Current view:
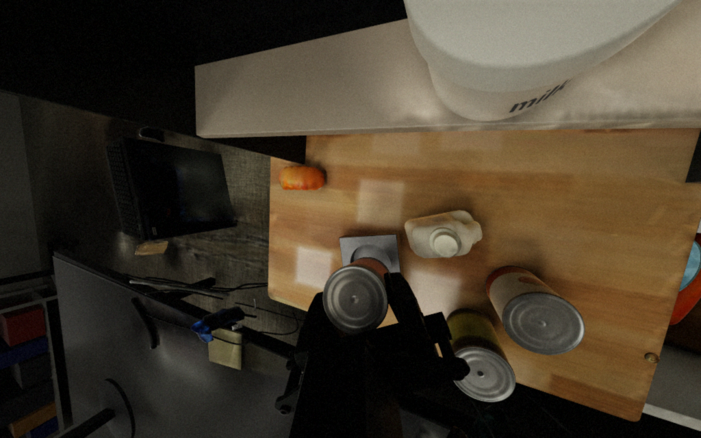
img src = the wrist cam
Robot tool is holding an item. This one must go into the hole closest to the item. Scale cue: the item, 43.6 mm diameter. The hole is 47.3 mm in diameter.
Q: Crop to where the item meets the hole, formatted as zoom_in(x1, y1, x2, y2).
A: zoom_in(310, 210, 450, 350)
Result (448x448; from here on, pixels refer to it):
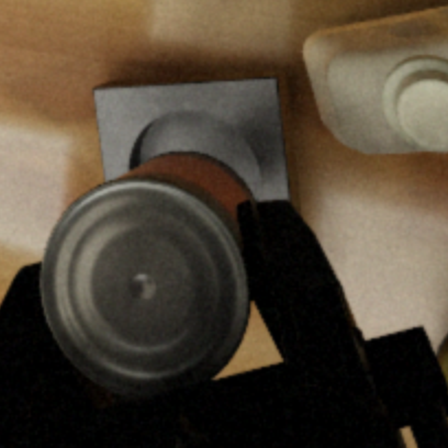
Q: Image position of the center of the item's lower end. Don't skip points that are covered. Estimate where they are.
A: (185, 226)
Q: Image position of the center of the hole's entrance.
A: (192, 178)
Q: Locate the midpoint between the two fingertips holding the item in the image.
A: (170, 268)
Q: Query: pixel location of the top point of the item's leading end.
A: (188, 150)
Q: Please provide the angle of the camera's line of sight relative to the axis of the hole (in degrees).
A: 25 degrees
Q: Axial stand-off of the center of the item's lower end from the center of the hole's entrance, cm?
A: 3.63 cm
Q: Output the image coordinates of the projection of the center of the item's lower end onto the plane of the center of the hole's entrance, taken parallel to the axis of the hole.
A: (217, 186)
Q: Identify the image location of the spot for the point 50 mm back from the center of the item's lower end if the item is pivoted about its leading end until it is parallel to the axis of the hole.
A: (117, 310)
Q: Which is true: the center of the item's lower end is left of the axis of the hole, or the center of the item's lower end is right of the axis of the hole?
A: Right
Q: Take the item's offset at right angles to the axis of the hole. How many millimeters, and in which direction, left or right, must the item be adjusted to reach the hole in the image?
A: 9.1 mm, left
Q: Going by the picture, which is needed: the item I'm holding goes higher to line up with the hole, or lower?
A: higher
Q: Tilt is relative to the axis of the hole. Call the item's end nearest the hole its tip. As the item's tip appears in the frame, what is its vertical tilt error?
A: Tip tilted down
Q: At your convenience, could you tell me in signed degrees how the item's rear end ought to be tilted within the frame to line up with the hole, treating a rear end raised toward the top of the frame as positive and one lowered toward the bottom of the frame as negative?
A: -11°
